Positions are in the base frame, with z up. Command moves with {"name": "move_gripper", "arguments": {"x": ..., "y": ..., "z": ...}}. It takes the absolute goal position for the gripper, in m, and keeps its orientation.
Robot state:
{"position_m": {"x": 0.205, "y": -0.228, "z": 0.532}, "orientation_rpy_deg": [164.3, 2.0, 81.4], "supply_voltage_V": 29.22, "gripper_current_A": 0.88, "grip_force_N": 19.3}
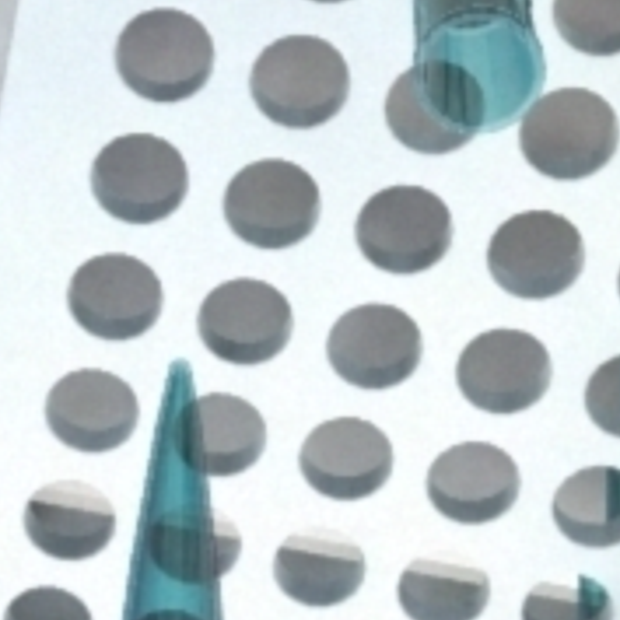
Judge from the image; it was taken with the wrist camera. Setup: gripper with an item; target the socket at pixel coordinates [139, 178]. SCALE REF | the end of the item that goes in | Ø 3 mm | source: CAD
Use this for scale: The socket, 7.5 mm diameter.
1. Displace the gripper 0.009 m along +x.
{"name": "move_gripper", "arguments": {"x": 0.214, "y": -0.228, "z": 0.532}}
